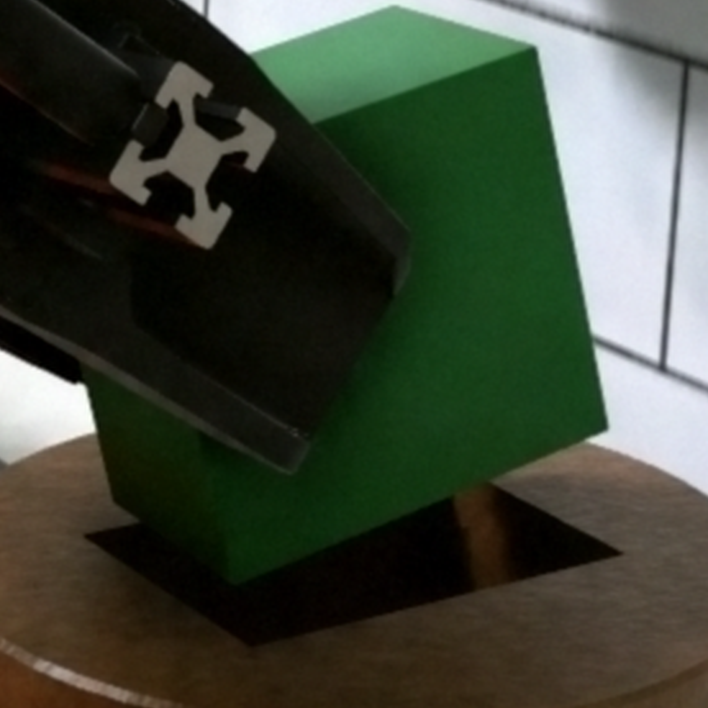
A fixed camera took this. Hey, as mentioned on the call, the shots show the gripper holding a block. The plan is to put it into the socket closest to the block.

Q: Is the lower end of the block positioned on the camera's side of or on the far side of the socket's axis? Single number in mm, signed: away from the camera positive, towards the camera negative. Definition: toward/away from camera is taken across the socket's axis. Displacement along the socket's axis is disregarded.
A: +0.3
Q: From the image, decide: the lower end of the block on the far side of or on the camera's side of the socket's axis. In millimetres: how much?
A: 0.3 mm to the far side
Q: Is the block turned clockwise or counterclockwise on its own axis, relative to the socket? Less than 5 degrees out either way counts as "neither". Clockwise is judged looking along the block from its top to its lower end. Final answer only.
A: Clockwise
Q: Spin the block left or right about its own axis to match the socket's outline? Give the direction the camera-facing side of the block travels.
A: Right
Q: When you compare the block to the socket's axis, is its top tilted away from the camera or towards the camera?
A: Towards
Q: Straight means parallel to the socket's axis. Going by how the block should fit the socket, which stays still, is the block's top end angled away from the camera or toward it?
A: The top end is angled 3 degrees toward the camera.
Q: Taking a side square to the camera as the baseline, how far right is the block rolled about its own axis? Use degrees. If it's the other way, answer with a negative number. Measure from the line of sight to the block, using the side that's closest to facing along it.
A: +23
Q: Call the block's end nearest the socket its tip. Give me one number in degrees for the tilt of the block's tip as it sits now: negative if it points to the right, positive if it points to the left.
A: -13°
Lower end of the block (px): (359, 467)
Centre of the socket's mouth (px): (354, 544)
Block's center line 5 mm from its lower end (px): (348, 417)
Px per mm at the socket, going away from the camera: 4.2
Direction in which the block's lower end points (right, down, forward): [0.19, 0.94, 0.29]
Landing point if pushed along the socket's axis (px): (355, 543)
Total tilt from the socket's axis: 14 degrees
